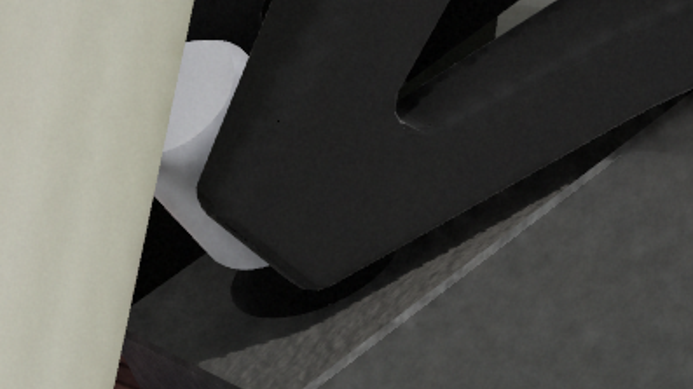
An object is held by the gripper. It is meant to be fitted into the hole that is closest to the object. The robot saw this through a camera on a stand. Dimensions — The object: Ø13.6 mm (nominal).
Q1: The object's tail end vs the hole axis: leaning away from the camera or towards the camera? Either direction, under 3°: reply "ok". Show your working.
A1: If it were straight, the object would be seen about 64° from end-on
It's seen about 49° from end-on
Its tail end leans 64 - 49 = 15° towards the camera, so its leading end points away from the camera
Answer: Towards
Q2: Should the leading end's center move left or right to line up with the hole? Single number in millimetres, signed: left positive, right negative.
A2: -1.2
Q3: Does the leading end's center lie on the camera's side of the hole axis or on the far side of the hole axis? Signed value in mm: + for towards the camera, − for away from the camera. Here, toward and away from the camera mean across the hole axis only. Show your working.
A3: Leading end at [270, 200], hole at [315, 262]
Gap along the axis ≈ 7.8 mm
Pushed straight in, it lands at [306, 276]
Its miss has a component of 9.3 px towards the camera
Scale that way ≈ 5.65 px/mm
Offset = 9.3 / 5.65 = 1.6 mm
Answer: 1.6
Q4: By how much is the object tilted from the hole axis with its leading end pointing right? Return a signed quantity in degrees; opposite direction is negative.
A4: 13
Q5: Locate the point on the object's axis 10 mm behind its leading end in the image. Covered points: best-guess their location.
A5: [204, 129]
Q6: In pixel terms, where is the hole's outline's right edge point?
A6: [398, 224]
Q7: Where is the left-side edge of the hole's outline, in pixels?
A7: [230, 301]
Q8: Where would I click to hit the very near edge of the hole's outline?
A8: [334, 303]
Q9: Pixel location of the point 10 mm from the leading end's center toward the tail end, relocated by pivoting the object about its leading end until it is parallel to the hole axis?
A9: [222, 98]
